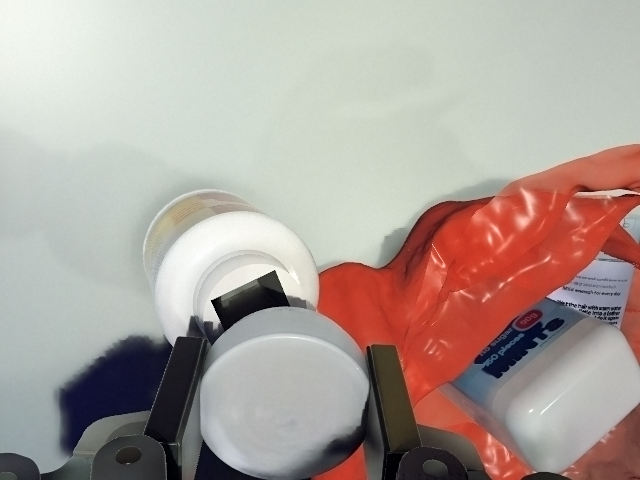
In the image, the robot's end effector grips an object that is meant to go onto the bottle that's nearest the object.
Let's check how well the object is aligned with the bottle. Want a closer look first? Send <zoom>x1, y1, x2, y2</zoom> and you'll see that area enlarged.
<zoom>110, 140, 450, 480</zoom>
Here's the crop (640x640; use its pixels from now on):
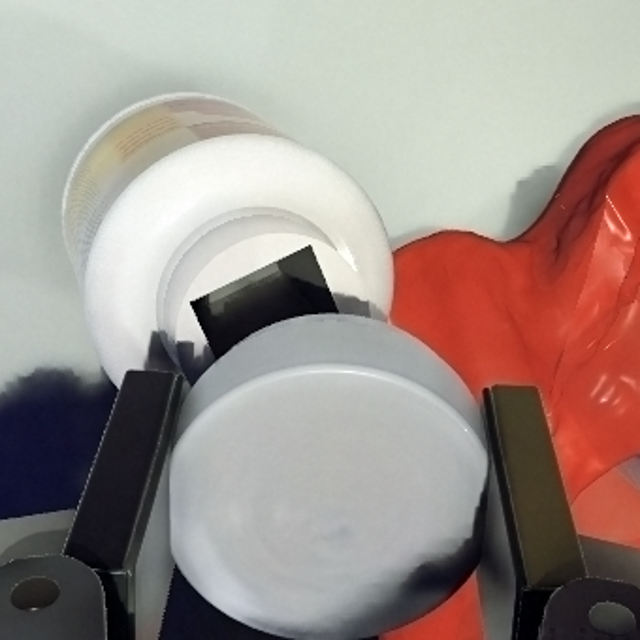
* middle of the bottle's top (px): (275,329)
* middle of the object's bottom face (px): (330,436)
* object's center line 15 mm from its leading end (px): (329,510)
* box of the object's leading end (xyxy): [191, 313, 469, 548]
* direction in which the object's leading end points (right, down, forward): [-0.04, -0.38, 0.92]
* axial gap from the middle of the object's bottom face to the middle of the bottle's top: 38 mm
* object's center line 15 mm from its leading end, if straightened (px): (366,486)
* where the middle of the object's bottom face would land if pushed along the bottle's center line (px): (265,343)
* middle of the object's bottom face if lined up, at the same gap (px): (343,419)

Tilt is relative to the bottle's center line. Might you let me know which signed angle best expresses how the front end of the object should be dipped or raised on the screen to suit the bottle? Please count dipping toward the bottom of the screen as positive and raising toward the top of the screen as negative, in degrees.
+10°

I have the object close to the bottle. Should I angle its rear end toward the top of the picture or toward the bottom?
Top

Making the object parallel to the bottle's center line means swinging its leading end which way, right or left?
left

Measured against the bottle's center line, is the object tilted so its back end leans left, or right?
left

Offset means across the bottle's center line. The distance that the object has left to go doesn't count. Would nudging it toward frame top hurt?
No
